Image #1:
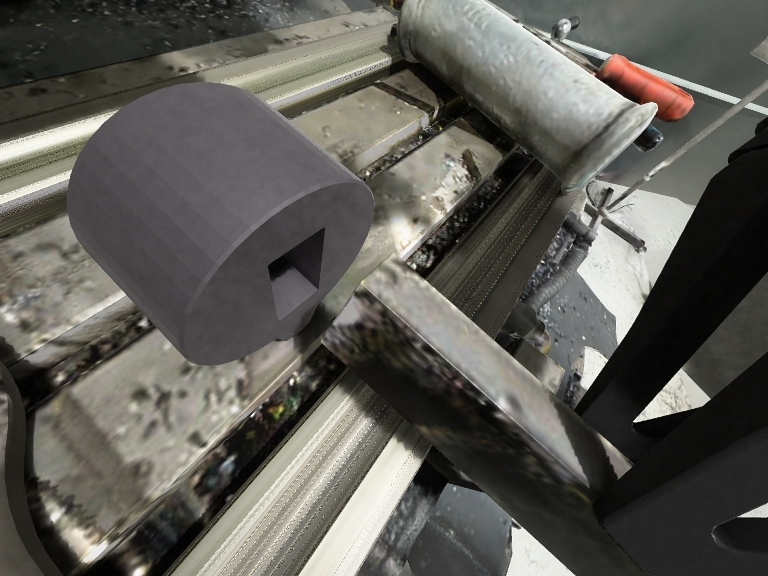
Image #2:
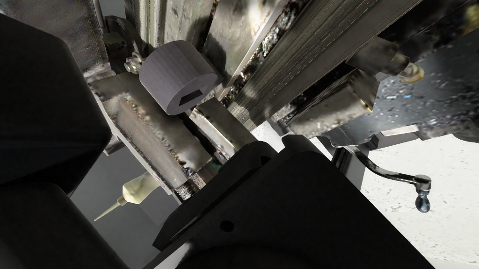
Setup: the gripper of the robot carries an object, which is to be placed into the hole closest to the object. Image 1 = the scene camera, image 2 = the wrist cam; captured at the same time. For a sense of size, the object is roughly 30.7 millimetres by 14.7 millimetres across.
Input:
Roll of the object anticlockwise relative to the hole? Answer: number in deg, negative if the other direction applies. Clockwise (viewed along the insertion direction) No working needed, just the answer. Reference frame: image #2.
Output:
-13
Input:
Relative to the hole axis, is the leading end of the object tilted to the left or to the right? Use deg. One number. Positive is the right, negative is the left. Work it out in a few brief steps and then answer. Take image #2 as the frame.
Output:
Leading end at (202, 106)
30 mm back along its center line: (224, 128)
If it were straight, that would be at (222, 130)
The difference has a component of 3.1 px to the right
At about 1.05 px/mm, that's 3.1 / 1.05 = 3.0 mm
Its back end leans asin(3.0 / 30) = 6° that way, so its leading end points to the left
Answer: -6
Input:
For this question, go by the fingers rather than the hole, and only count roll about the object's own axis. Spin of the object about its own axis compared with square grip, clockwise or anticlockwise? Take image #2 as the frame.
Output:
anticlockwise
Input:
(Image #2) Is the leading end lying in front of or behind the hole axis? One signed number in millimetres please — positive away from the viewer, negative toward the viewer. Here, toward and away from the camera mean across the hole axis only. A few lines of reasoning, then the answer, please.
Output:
Image #2: leading end at (202, 106), hole at (193, 95)
Image #1: leading end at (353, 300), hole at (298, 280)
Let g be the gap along the axis, d the offset away from image #2's camera, and s the offset to the right in image #2
s ≈ -0.3 mm
In image #2 it looks 12.3 mm out along the axis: 0.95 g + 0.32 d = 12.3
In image #1 it looks -5.8 mm across the axis (down is positive): 0.98 d - 0.22 s = -5.8
Solving: g = 15.0 mm, d = -6.0 mm
Answer: -6.0
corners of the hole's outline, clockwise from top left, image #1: (267, 265), (325, 226), (318, 289), (278, 322)
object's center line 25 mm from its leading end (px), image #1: (425, 365)
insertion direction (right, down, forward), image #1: [-0.74, -0.66, 0.15]
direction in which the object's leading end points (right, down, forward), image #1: [-0.75, -0.67, 0.05]
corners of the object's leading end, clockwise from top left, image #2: (194, 107), (214, 96), (208, 105), (188, 117)
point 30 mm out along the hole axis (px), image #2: (213, 119)
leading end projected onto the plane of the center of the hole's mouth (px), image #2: (191, 94)
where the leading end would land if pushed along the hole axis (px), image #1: (313, 263)
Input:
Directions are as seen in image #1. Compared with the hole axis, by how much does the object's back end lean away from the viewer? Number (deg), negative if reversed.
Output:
6
